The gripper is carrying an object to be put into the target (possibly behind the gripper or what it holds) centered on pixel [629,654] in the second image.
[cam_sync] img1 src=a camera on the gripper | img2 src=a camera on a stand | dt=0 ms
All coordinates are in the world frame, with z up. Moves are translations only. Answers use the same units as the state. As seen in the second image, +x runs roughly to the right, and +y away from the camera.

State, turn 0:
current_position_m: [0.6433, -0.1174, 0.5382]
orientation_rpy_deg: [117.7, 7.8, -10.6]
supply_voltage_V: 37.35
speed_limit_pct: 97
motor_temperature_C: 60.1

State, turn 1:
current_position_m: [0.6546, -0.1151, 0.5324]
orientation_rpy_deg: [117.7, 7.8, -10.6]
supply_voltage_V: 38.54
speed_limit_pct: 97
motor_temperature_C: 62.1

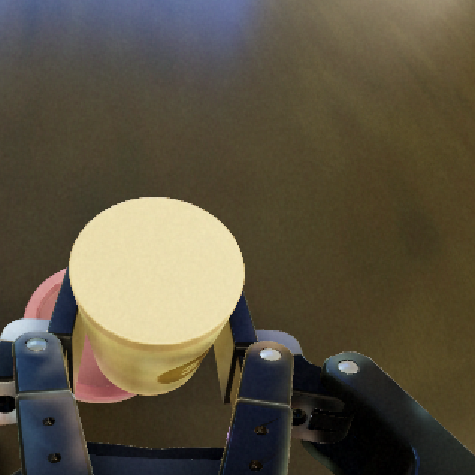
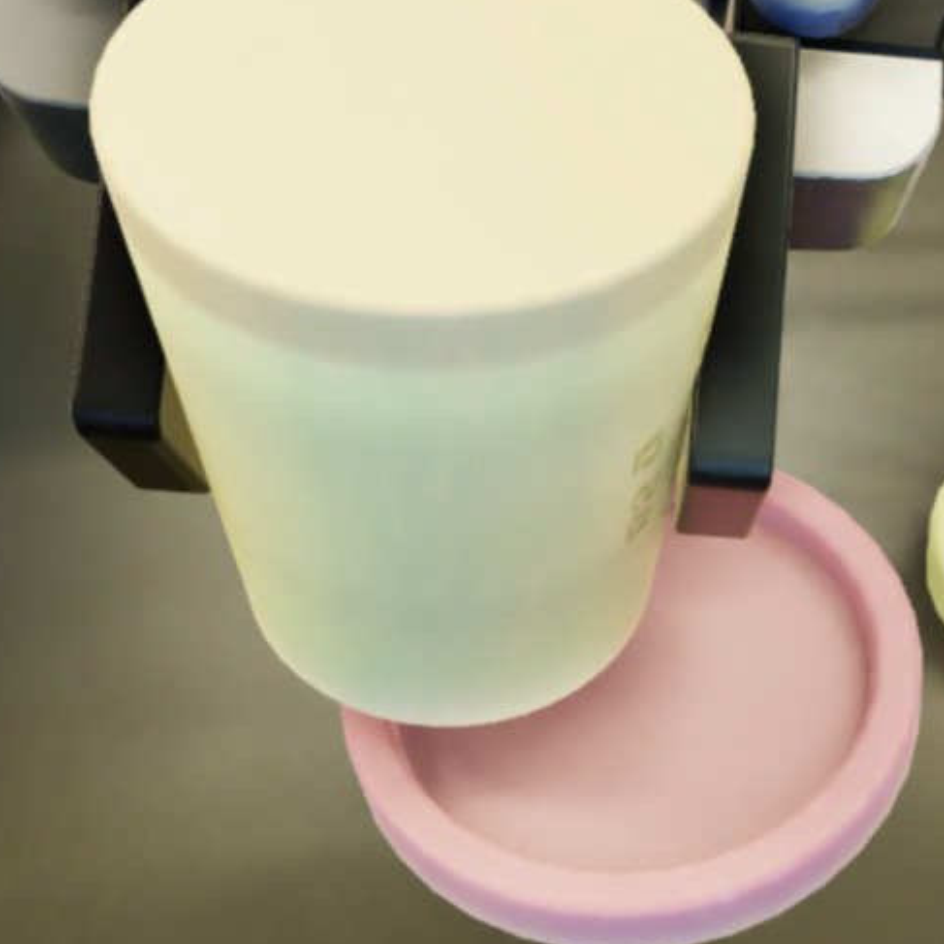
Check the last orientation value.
[117.7, 7.8, -10.6]
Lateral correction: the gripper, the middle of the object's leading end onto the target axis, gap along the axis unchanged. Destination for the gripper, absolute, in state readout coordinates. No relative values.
[0.6697, -0.1255, 0.5324]
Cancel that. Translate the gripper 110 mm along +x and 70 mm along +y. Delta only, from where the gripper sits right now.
[0.1100, 0.0700, 0.0000]
